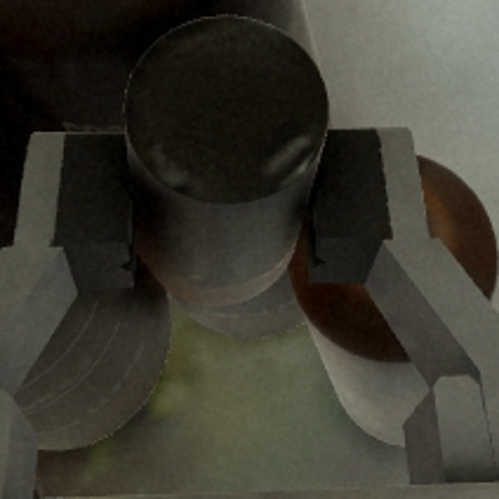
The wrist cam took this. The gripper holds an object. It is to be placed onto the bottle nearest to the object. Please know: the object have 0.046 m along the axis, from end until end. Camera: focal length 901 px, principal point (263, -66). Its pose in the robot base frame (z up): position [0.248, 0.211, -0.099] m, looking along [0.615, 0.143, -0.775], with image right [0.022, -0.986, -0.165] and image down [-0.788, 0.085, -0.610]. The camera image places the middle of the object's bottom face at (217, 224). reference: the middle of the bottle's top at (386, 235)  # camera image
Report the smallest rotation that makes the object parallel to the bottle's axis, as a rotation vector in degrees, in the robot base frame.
[-13, 1, 0]
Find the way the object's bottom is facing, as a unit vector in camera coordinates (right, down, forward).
[-0.07, 0.60, 0.79]
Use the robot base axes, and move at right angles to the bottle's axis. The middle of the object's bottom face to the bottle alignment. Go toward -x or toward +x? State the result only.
+x
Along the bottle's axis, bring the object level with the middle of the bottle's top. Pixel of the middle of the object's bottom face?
(249, 280)
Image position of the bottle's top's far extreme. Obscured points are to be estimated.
(361, 174)
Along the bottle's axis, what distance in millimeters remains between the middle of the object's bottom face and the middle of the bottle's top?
30.5 mm
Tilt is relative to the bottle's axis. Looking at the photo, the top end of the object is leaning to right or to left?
right
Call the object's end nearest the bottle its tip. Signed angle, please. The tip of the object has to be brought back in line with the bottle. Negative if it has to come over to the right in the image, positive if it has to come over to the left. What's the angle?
-12°
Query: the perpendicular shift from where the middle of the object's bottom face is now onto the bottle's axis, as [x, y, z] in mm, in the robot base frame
[7.8, -27.2, 0.0]
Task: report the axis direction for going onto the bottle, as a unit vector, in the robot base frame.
[0.00, 0.00, -1.00]
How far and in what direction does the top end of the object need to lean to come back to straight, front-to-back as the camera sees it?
5° away from the camera
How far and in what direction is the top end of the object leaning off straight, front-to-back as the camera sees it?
5° toward the camera
